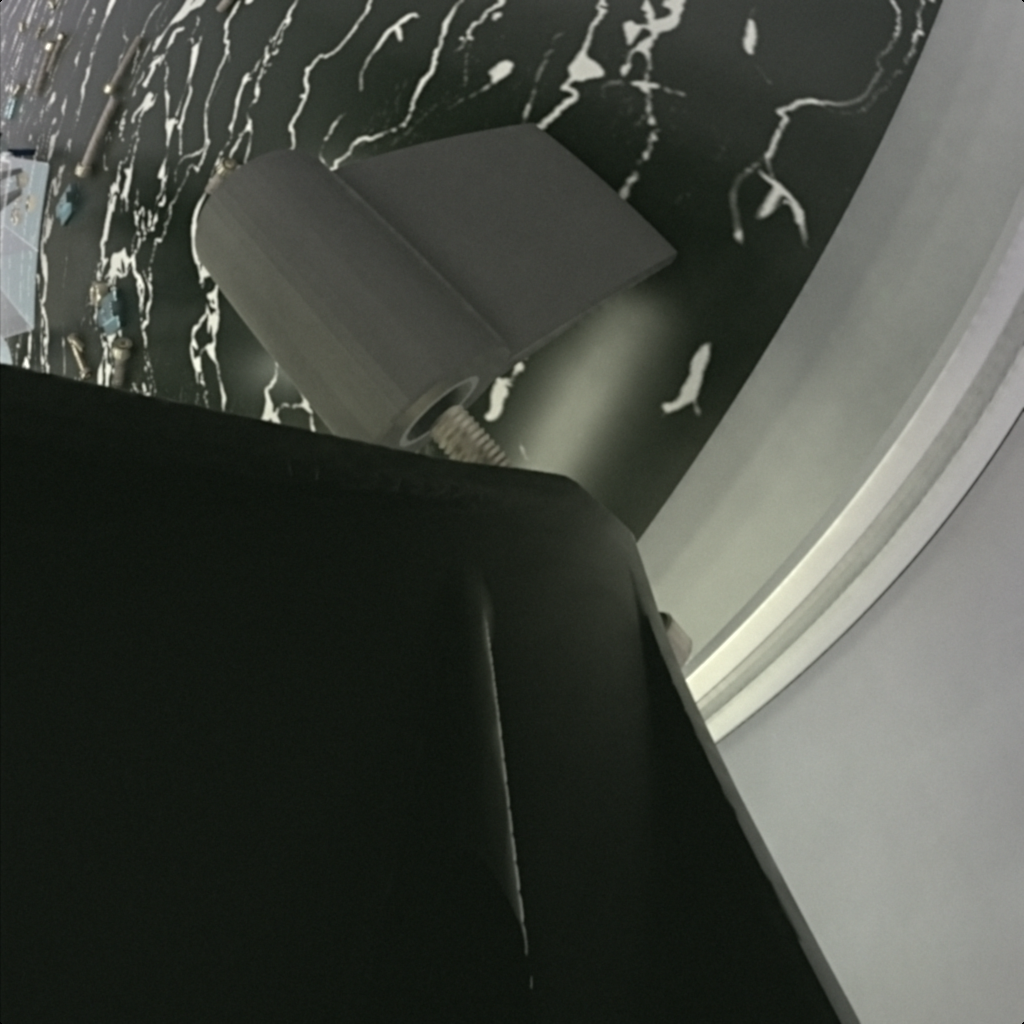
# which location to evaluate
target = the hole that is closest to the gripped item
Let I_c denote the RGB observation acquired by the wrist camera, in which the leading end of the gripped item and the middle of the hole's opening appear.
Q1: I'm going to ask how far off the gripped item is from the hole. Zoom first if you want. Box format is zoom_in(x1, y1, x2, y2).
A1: zoom_in(340, 370, 480, 510)
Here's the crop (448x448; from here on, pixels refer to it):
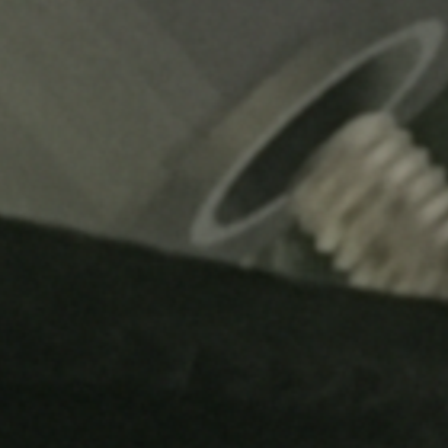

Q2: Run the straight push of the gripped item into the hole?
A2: Yes. It's lined up and straight, so slide it straight in.
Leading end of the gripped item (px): x=329, y=153
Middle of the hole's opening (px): x=318, y=134
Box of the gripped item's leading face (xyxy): [274, 103, 384, 202]
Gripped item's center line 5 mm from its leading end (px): x=410, y=242
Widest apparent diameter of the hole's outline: 277 px
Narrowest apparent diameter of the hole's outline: 58 px
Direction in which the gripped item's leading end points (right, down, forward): [-0.67, -0.74, -0.05]
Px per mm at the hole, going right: 23.8
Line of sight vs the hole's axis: 78°
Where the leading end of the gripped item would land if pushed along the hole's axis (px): x=310, y=131
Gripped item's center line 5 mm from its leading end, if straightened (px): x=409, y=243
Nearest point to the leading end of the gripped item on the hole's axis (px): x=337, y=156
